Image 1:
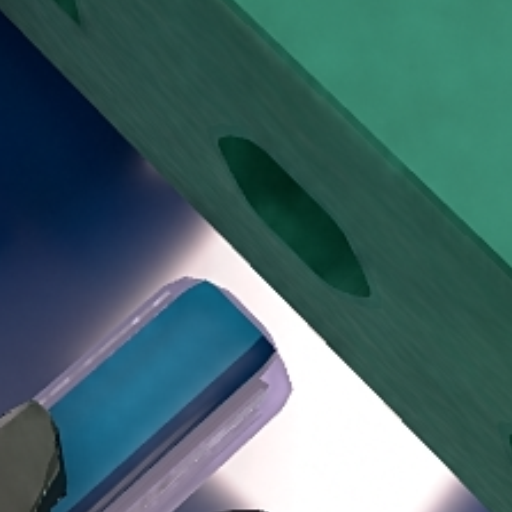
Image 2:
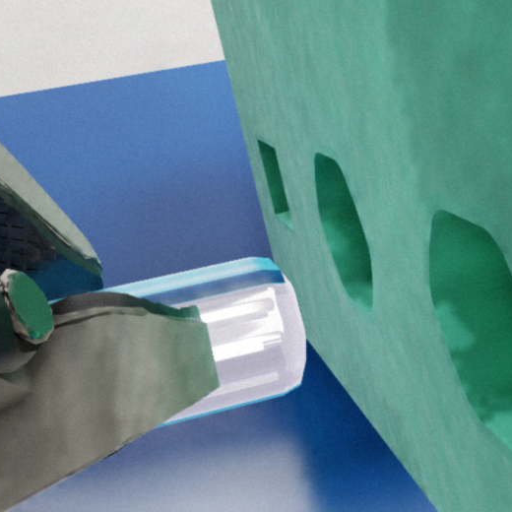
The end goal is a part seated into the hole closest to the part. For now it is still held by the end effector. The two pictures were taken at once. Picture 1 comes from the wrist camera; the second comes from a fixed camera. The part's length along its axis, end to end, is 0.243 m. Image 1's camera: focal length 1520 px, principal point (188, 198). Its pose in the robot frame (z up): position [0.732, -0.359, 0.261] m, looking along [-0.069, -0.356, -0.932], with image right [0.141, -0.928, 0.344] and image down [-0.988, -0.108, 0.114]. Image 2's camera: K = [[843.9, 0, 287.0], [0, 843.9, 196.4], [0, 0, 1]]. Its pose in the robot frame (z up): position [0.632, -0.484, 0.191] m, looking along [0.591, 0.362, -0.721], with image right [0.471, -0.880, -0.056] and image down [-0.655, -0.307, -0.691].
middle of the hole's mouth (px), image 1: (292, 216)
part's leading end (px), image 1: (248, 324)
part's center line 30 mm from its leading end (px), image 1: (79, 474)
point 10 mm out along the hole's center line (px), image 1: (236, 267)
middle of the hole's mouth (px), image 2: (342, 231)
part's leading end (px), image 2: (295, 318)
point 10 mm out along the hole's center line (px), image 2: (286, 247)
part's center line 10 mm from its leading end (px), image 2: (236, 331)
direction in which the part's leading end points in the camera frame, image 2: [0.96, -0.20, 0.21]
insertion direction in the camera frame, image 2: [0.95, -0.27, 0.18]
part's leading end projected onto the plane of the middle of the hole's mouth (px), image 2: (363, 297)
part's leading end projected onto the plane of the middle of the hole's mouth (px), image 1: (314, 265)
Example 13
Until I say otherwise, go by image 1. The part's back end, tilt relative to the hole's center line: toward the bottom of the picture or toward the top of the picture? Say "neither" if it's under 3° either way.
neither
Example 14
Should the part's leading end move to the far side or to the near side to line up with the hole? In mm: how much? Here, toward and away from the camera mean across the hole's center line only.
near side, 9.6 mm
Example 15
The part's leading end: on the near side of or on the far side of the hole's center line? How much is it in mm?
far side, 9.6 mm
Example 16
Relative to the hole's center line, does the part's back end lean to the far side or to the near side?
near side
